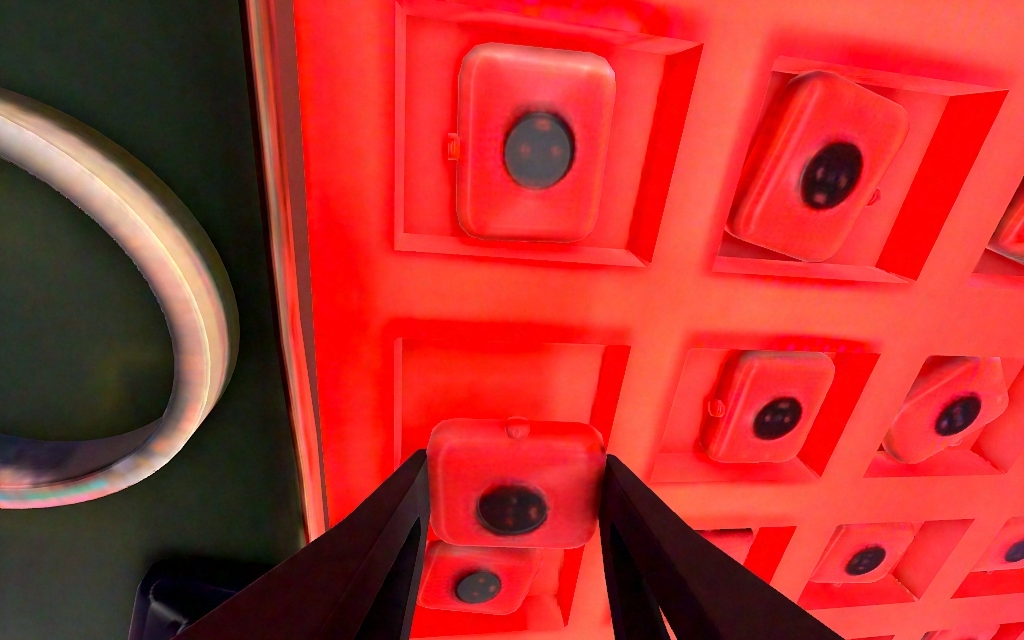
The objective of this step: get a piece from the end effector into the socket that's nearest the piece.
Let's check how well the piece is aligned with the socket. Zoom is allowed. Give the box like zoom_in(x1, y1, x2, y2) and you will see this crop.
zoom_in(210, 180, 670, 640)
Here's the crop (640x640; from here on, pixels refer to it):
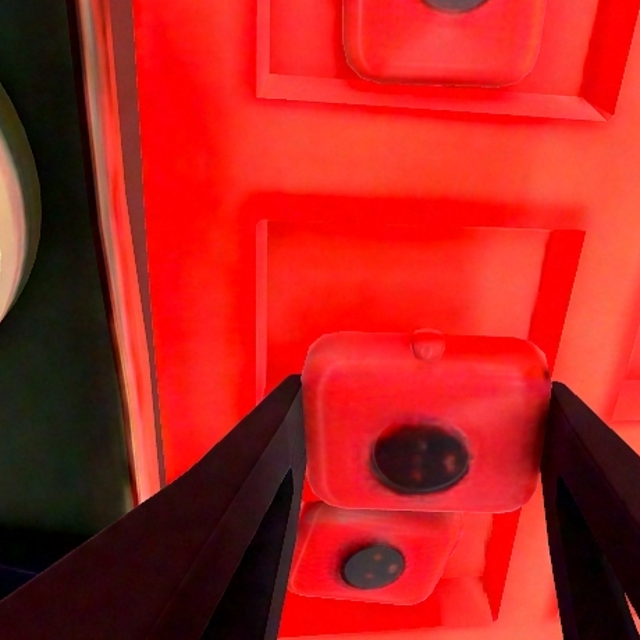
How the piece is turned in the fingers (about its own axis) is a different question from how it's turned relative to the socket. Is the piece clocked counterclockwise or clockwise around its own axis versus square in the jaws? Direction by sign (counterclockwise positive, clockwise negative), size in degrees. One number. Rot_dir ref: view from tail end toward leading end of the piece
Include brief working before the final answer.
Across its leading end, its midline runs from (309, 405) to (539, 412)
Square in the fingers, that would run from (309, 405) to (540, 412)
So it's rolled about 0°
Answer: 0
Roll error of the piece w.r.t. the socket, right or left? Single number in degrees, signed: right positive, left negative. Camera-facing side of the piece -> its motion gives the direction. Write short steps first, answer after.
Across its leading end, its midline runs from (309, 405) to (539, 412)
Matched to the socket, that would run from (309, 397) to (538, 419)
So it's rolled about 5° left
Answer: -5
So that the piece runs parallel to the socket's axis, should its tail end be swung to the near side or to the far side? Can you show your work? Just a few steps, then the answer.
If it were straight, the piece would be seen about 44° from end-on
It's seen about 43° from end-on
Its tail end leans 44 - 43 = 1° to the near side, so its leading end points to the far side
Answer: Far side
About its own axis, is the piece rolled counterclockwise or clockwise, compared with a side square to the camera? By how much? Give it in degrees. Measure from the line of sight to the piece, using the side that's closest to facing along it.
Clockwise, 1°
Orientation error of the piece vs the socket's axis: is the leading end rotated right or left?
Right
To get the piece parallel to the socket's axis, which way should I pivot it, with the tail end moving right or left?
Right
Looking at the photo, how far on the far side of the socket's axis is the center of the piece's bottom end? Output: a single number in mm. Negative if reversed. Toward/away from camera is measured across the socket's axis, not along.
5.1
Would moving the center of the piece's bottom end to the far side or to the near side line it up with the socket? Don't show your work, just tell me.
Near side
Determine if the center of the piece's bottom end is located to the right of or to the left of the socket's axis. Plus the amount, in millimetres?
Left, 1.2 mm
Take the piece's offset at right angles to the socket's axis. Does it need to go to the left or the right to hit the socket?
right
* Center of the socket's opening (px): (415, 332)
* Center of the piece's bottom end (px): (424, 408)
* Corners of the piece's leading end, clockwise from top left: (304, 325), (550, 333), (530, 482), (313, 474)
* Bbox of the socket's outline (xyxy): [254, 217, 587, 428]
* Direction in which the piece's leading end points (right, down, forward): [0.02, -0.41, 0.91]
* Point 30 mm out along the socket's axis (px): (440, 450)
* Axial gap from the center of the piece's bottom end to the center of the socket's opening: 15.4 mm
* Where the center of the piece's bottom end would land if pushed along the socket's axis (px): (413, 353)
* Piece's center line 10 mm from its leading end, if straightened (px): (433, 452)
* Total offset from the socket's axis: 5.2 mm
